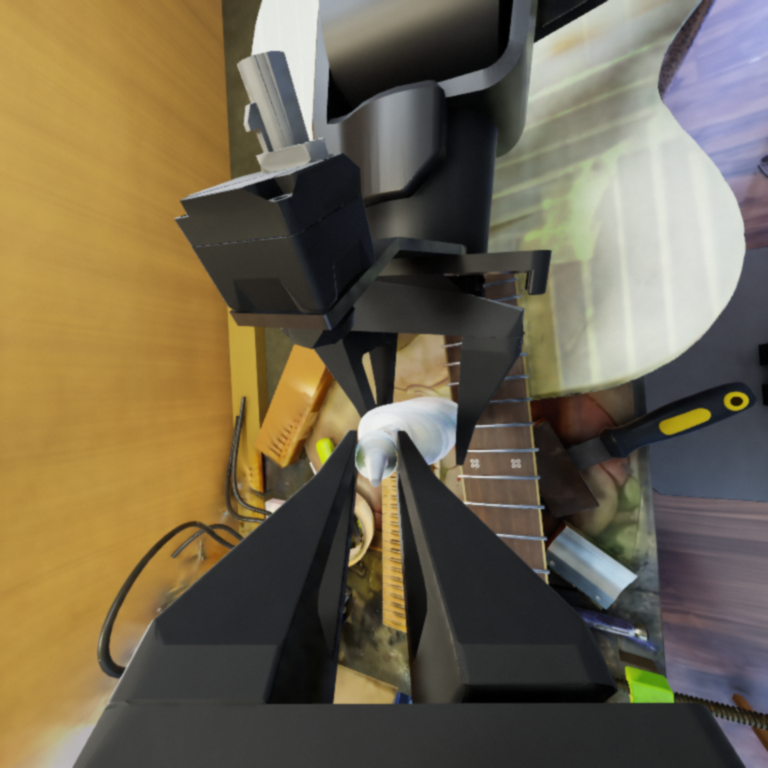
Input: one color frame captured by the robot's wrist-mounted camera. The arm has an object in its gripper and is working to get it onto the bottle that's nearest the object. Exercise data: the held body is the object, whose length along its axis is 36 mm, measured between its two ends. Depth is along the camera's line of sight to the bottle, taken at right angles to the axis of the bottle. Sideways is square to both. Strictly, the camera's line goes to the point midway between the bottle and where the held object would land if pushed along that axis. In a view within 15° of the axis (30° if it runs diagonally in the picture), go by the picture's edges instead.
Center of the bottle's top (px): (383, 441)
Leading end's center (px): (376, 450)
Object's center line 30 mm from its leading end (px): (375, 476)
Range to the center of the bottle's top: 12.2 cm
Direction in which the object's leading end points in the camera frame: [-0.01, -0.02, 1.00]
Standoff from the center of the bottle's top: 6.0 mm
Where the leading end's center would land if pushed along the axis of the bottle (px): (383, 447)
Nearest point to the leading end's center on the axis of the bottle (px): (377, 444)
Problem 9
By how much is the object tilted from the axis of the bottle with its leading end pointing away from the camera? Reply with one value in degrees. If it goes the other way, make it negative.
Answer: +22
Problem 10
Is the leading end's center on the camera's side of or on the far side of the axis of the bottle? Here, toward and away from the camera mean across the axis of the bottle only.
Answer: Far side
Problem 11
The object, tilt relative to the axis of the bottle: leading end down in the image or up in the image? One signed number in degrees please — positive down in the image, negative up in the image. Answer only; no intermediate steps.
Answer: -12
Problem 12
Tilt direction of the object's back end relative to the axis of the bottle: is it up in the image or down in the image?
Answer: Down
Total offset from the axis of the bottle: 2.6 mm
